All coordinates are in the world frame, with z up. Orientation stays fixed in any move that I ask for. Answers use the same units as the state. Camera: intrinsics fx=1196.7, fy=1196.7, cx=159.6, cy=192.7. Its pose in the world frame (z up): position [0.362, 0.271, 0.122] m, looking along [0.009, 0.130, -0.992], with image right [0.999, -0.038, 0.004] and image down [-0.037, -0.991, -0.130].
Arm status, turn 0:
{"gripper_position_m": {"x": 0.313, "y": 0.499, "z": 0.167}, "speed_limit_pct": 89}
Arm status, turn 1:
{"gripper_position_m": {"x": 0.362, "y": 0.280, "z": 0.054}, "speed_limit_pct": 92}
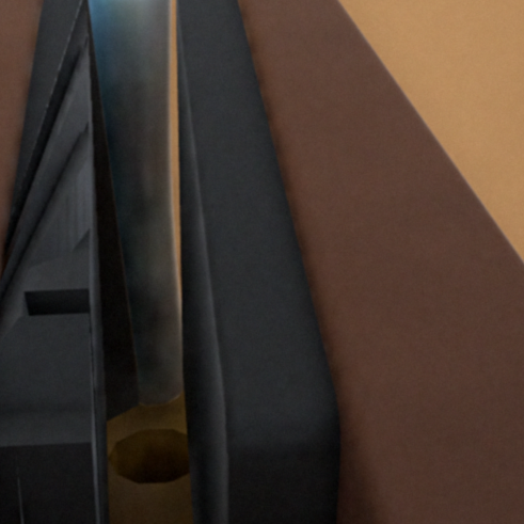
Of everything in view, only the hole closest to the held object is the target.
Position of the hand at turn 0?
{"x": 0.313, "y": 0.499, "z": 0.167}
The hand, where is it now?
{"x": 0.362, "y": 0.280, "z": 0.054}
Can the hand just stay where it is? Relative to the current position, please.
{"x": 0.000, "y": 0.000, "z": 0.000}
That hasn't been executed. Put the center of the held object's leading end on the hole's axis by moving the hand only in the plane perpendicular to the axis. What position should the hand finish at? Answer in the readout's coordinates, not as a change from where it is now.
{"x": 0.362, "y": 0.277, "z": 0.058}
